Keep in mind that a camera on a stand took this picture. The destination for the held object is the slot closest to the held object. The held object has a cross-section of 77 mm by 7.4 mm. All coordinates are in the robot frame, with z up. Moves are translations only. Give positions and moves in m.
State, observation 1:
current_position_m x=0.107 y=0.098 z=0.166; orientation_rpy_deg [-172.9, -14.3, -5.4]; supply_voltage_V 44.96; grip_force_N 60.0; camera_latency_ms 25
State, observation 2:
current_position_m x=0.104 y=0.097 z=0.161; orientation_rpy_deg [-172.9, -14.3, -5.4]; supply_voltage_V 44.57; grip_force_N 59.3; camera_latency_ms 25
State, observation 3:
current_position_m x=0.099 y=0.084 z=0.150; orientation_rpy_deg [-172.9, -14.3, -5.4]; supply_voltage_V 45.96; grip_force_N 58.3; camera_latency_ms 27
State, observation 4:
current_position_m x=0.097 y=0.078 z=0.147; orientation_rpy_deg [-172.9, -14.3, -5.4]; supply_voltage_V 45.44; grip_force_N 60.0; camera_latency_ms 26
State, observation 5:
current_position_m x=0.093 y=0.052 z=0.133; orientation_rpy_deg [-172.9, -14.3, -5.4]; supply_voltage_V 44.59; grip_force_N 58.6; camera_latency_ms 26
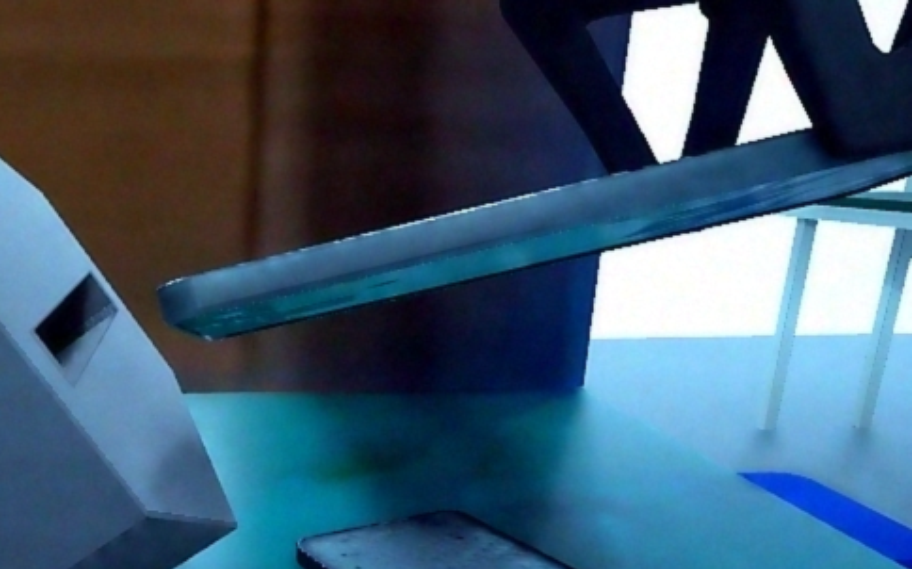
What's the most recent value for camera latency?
26 ms
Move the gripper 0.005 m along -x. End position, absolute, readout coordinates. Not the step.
x=0.088 y=0.052 z=0.133
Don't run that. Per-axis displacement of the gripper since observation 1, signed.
x=-0.014 y=-0.046 z=-0.033
